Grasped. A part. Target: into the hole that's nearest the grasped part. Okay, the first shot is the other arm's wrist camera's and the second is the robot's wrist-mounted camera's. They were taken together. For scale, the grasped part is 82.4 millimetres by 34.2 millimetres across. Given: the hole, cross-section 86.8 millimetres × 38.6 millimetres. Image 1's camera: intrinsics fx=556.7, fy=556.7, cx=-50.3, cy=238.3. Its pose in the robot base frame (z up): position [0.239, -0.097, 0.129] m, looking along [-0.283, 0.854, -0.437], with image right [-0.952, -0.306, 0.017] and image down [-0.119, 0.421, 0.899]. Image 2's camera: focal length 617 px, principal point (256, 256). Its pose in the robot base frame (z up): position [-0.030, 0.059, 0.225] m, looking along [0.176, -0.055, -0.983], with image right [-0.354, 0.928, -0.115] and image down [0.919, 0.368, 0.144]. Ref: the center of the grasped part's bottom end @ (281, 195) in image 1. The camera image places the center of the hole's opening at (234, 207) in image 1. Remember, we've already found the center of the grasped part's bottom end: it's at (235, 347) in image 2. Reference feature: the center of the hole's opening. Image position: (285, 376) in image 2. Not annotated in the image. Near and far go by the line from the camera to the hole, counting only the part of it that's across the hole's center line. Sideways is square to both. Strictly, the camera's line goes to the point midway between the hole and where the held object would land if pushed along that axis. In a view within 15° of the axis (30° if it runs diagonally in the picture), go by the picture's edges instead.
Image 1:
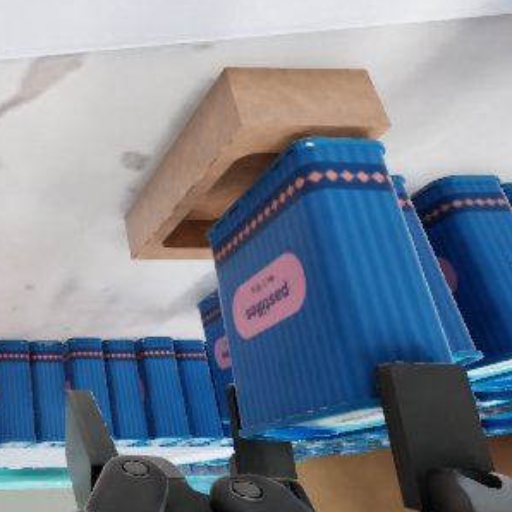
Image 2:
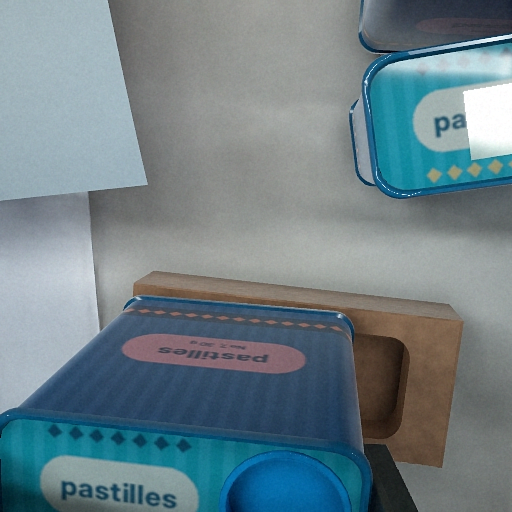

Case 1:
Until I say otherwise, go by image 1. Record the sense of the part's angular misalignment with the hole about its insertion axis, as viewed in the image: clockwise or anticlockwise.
anticlockwise
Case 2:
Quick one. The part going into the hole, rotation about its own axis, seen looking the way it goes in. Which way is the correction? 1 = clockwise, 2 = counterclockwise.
1
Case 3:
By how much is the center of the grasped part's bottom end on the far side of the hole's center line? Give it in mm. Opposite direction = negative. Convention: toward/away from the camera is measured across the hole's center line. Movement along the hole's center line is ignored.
-9.5
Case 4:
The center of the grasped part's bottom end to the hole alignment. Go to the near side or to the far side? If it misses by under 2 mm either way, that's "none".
Far side
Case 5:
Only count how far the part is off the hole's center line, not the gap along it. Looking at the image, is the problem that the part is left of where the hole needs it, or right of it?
It's right of it.
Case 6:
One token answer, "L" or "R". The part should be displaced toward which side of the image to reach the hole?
L
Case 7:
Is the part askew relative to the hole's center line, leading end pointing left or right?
Right
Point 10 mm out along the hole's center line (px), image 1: (240, 227)
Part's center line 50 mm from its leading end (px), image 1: (309, 309)
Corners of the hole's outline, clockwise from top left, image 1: (242, 151), (340, 152), (229, 248), (157, 248)
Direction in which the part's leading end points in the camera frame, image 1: [0.05, -0.90, 0.43]
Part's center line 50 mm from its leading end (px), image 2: (209, 411)
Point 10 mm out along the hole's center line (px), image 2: (283, 385)
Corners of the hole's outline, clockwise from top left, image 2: (172, 311), (412, 339), (398, 442), (165, 410)
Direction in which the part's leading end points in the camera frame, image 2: [0.11, -0.21, 0.97]
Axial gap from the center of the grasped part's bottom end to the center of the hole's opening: 4.5 mm
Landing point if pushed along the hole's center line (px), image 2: (237, 344)
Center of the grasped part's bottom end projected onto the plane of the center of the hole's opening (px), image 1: (278, 186)
